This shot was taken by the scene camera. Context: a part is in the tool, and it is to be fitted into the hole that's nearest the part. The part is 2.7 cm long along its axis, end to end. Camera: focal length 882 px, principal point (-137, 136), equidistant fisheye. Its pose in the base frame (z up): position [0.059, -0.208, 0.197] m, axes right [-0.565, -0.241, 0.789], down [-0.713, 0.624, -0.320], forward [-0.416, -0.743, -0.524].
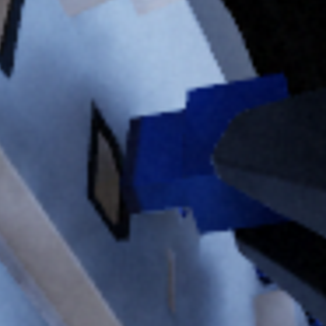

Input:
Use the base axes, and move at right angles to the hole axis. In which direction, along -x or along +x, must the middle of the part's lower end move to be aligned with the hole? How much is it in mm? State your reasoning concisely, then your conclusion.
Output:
Move down in the image ≈ 0.1 mm, along [-0.79, 0.62, 0.00]
Move farther from the camera ≈ 0.3 mm, along [-0.62, -0.79, 0.00]
x: 0.1 × -0.79 + 0.3 × -0.62 = -0.3 mm
Final answer: -x, 0.3 mm

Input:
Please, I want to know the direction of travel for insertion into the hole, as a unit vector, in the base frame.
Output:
[0.00, 0.00, -1.00]

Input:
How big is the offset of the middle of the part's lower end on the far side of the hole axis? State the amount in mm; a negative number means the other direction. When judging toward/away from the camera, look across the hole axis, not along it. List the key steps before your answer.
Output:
Leading end at (131, 169), hole at (110, 177)
Gap along the axis ≈ 3.9 mm
Pushed straight in, it lands at (109, 177)
Its miss has a component of 0.5 px closer to the camera
Scale that way ≈ 1.82 px/mm
Offset = 0.5 / 1.82 = 0.3 mm
Final answer: -0.3

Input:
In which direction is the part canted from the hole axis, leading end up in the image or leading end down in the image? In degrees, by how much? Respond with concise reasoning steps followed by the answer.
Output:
Leading end at (131, 169)
10 mm back along its center line: (191, 160)
If it were straight, that would be at (188, 150)
The difference has a component of 10.6 px down in the image
At about 6.35 px/mm, that's 10.6 / 6.35 = 1.7 mm
Its tail end leans asin(1.7 / 10) = 10° that way, so its leading end points up in the image
Final answer: Up, 10°

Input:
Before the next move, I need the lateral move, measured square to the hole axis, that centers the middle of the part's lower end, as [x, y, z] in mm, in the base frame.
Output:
[-0.3, -0.1, 0.0]

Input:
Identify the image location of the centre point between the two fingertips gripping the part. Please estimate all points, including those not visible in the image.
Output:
(230, 179)
